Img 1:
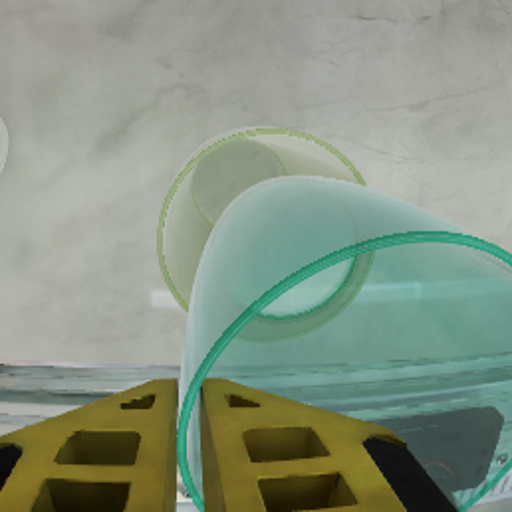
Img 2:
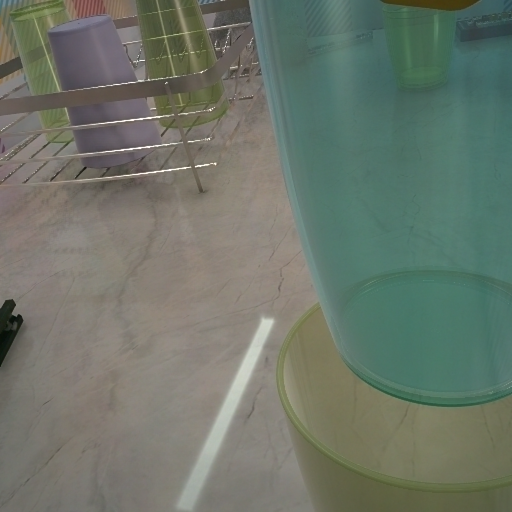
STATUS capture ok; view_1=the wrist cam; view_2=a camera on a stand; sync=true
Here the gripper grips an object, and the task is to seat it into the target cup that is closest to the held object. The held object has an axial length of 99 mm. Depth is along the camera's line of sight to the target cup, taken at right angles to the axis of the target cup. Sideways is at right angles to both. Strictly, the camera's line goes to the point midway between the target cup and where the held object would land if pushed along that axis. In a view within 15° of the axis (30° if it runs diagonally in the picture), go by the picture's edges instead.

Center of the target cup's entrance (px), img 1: (271, 242)
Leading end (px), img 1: (285, 249)
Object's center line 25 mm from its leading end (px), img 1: (301, 277)
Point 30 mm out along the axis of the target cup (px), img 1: (286, 271)
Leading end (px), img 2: (434, 335)
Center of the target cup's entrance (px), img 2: (427, 355)
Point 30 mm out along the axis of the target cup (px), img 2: (424, 258)
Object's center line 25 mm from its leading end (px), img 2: (438, 254)
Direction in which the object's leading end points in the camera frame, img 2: [0.12, 0.85, 0.51]
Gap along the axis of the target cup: 2.9 mm
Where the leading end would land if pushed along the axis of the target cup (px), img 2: (435, 343)
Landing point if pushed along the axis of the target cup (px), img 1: (283, 246)

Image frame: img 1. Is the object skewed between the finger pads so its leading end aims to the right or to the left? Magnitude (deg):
1 degree left

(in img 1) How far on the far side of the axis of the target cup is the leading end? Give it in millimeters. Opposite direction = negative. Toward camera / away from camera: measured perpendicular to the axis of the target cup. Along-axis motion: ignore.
3.8

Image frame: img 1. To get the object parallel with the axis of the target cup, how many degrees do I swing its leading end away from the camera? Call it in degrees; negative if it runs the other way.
3
